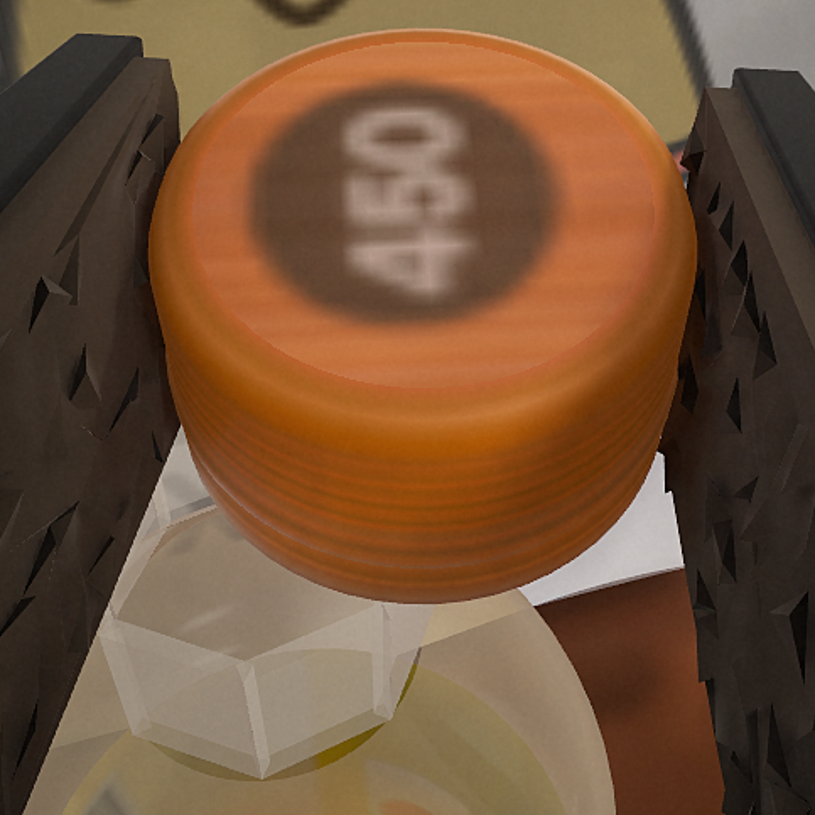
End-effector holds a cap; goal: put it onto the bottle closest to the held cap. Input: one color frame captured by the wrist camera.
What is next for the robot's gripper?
Swing the cap's rear end 5.3° away from the viewer, pivoting on its leading end. Shift the cap 12.4 mm to the left and 1.6 mm toward the viewer. Then push it straight on.
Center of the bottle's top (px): (251, 505)
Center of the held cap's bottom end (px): (425, 383)
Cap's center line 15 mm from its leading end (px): (425, 240)
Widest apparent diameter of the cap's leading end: 478 px
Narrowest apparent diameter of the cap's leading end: 400 px
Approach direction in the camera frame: [-0.05, 0.69, 0.72]

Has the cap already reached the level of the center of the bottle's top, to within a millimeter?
No
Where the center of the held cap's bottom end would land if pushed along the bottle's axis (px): (423, 474)
